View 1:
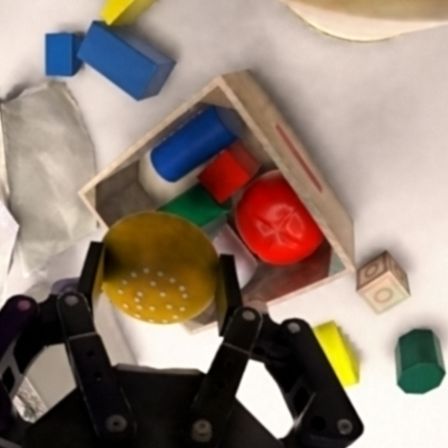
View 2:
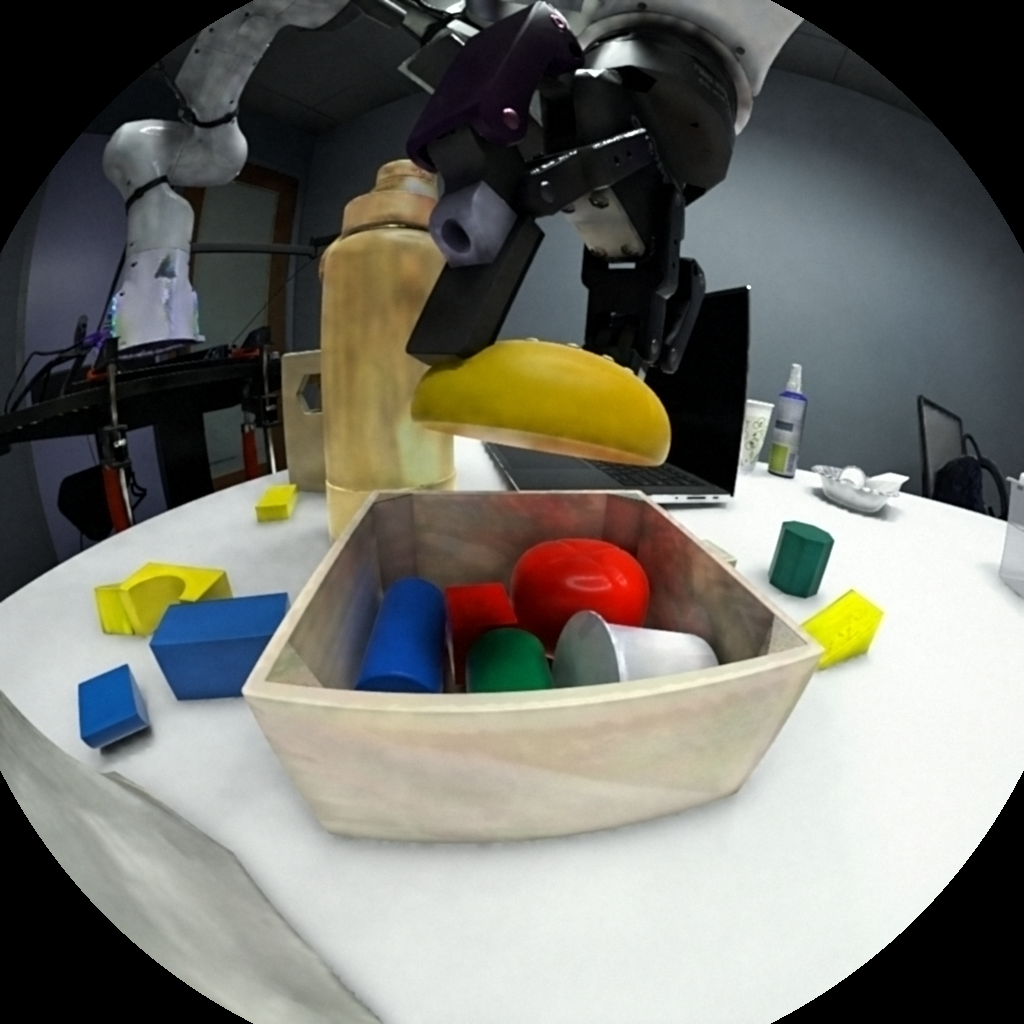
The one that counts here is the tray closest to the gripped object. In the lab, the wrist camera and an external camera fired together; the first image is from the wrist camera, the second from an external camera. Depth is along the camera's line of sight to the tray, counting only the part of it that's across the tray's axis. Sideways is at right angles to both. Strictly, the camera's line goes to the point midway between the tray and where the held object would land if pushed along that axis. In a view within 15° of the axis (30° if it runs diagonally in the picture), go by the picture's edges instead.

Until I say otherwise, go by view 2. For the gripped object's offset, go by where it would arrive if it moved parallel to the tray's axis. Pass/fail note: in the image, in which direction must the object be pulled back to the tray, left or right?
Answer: Right
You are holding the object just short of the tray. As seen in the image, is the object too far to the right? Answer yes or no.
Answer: No
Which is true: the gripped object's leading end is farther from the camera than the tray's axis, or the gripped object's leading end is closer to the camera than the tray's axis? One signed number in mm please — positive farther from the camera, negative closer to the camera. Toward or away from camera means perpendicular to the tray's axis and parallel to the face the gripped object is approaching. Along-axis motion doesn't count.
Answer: -13.0
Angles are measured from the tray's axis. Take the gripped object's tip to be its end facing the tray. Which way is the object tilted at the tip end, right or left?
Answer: Left
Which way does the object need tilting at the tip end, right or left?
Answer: Right
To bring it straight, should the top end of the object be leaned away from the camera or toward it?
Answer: Lean it 14 degrees toward the camera.
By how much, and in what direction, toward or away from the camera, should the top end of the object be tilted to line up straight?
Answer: 14° toward the camera
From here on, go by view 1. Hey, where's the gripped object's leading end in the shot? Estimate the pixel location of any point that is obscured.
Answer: (159, 265)
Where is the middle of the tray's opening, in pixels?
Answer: (203, 230)
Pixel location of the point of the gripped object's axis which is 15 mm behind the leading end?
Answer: (153, 281)
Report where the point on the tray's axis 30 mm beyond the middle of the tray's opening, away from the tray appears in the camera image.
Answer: (183, 255)
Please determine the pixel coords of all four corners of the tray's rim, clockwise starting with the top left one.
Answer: (83, 194), (220, 83), (346, 268), (190, 331)
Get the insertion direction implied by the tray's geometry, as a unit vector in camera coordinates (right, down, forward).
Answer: [0.35, -0.34, 0.87]
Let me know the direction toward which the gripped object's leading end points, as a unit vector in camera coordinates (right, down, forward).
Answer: [0.10, -0.34, 0.94]
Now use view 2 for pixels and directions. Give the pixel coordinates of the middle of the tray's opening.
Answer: (533, 549)
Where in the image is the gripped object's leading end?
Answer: (537, 444)
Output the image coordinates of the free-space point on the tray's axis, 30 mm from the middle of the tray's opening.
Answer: (538, 456)
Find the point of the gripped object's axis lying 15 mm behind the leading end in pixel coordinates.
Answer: (546, 388)
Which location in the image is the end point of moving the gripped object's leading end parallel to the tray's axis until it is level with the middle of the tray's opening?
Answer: (529, 568)
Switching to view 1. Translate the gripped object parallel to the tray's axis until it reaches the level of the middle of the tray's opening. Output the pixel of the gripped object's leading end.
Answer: (184, 234)
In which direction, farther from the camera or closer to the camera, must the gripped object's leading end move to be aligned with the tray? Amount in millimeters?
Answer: 11.1 mm closer
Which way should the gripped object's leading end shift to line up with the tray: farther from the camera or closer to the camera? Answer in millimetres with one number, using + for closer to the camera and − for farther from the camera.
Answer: 11.1
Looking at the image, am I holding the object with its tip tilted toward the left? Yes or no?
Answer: Yes
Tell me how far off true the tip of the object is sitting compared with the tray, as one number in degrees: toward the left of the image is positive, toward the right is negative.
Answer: 12°
